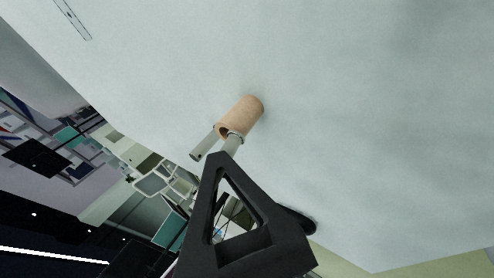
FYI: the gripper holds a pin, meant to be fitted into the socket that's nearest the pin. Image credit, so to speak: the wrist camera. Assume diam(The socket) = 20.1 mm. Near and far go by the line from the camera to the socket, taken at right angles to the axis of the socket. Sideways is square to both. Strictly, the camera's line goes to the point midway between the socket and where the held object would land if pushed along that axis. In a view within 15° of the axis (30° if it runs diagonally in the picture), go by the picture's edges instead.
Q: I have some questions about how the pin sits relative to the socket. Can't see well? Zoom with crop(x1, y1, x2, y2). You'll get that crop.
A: crop(190, 80, 290, 180)
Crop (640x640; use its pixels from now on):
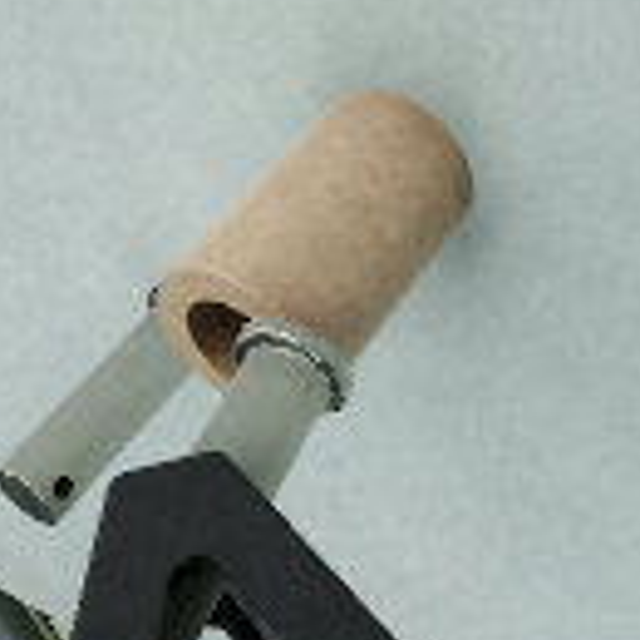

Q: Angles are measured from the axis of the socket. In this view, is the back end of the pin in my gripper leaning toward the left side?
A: No

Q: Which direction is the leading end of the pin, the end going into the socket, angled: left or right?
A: left

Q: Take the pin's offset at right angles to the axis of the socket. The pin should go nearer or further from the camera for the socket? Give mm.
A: Further, 19.6 mm.

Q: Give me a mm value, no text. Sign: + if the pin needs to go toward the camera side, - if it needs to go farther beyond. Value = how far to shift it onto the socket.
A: -19.6
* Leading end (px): (298, 360)
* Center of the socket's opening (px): (237, 349)
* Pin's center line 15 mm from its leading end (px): (249, 445)
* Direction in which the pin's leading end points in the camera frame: [0.40, -0.76, 0.51]
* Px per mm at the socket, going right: 6.3
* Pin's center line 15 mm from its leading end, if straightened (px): (236, 435)
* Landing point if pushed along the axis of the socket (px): (319, 334)
